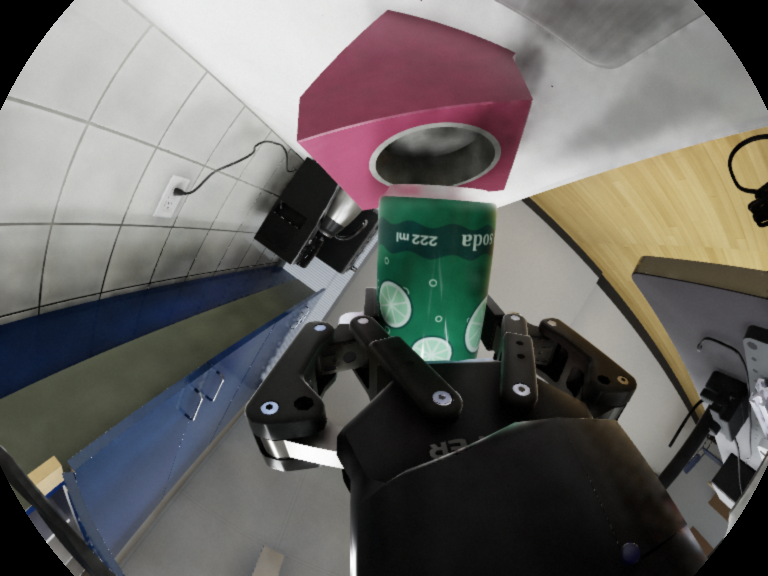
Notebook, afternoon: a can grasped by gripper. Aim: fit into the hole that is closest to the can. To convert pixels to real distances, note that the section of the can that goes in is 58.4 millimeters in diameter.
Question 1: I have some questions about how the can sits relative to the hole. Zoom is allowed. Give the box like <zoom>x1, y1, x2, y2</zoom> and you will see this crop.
<zoom>240, 10, 660, 430</zoom>
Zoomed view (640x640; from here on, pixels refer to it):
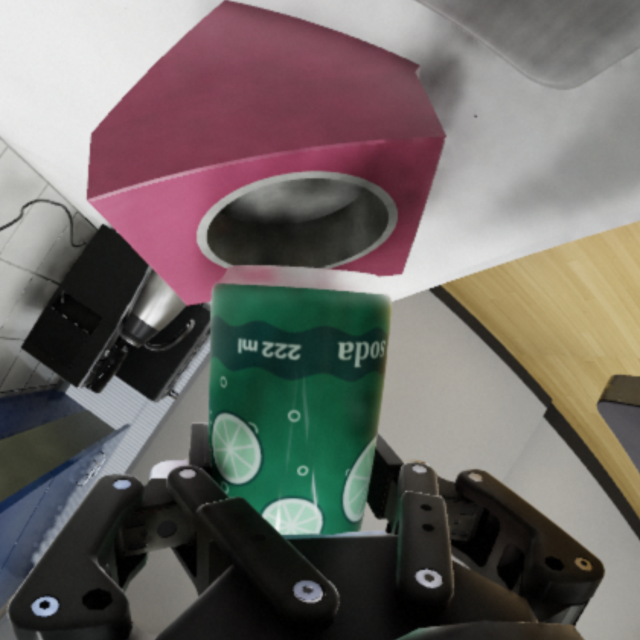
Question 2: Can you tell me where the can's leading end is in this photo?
(303, 269)
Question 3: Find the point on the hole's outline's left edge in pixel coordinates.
(209, 248)
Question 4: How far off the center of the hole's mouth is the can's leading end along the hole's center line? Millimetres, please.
14 mm
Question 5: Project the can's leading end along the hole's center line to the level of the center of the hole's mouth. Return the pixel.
(296, 232)
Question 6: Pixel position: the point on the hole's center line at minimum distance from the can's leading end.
(305, 269)
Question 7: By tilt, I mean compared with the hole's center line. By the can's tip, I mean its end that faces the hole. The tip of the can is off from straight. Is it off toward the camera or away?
toward
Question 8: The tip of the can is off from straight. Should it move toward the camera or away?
away
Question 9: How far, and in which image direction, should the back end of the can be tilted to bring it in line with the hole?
12° to the right
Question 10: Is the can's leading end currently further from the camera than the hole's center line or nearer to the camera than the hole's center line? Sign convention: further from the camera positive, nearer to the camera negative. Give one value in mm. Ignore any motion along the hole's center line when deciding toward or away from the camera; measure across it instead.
-1
